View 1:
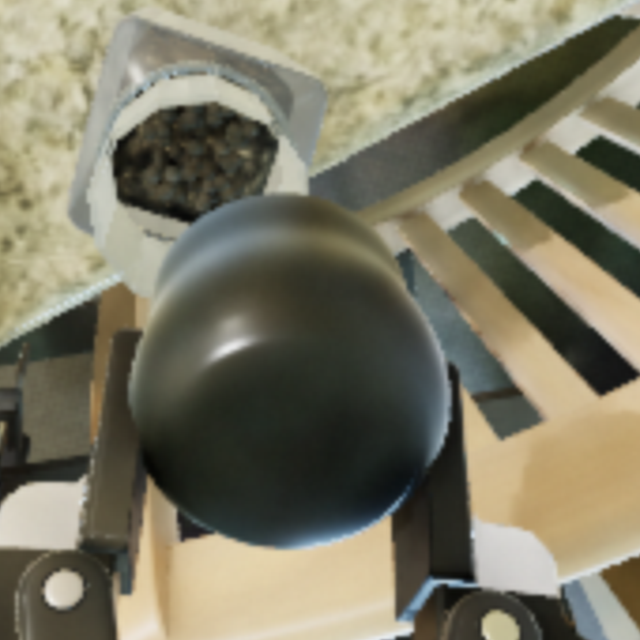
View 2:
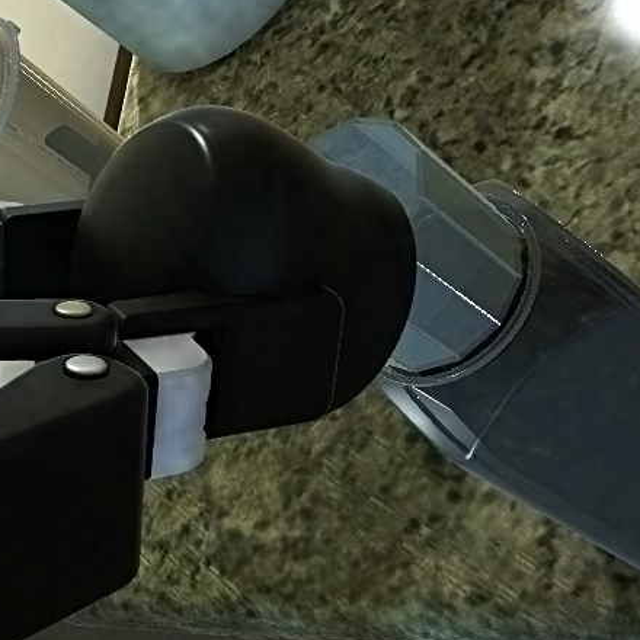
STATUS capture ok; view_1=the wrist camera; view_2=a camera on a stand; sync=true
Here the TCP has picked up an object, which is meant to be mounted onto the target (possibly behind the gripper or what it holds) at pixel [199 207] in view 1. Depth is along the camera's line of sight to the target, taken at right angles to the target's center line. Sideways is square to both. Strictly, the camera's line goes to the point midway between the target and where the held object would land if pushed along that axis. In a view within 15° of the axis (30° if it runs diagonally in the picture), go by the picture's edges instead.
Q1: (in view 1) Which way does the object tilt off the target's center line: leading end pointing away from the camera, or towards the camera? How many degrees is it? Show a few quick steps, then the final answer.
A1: If it were straight, the object would be seen about 21° from end-on
It's seen about 30° from end-on
Its tail end leans 30 - 21 = 9° away from the camera, so its leading end points towards the camera
Answer: 9 degrees towards
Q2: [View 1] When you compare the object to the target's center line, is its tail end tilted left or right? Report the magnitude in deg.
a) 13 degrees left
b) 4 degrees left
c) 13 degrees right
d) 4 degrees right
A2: b
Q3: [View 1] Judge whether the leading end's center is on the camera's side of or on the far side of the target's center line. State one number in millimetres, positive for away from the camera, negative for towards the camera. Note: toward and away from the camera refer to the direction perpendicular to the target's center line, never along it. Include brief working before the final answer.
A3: View 1: leading end at x=278, y=312, target at x=199, y=207
View 2: leading end at x=313, y=294, target at x=332, y=209
Let g be the gap along the axis, d the offset away from view 1's camera, and s the offset to the right in view 1
s ≈ 10.1 mm
In view 1 it looks 19.7 mm out along the axis: 0.23 g + 0.96 d - 0.13 s = 19.7
In view 2 it looks -6.6 mm out along the axis: 0.73 g - 0.28 d - 0.62 s = -6.6
Solving: g = 7.3 mm, d = 20.1 mm
Answer: 20.1
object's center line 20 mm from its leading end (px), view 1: x=284, y=372
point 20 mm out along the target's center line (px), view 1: x=201, y=236
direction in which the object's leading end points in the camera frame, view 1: [-0.02, -0.51, 0.86]
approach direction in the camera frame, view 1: [-0.06, -0.36, 0.93]
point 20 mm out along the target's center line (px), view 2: x=268, y=161
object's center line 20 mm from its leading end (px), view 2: x=231, y=265
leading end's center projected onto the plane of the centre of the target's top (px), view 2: x=336, y=310
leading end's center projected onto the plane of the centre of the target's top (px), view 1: x=274, y=299
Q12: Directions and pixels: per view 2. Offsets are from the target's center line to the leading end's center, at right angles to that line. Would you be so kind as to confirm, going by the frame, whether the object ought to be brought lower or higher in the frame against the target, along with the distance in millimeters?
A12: Higher, 15.1 mm
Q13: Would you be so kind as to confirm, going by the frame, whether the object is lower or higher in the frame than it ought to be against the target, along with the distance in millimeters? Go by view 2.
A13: Lower, 15.1 mm
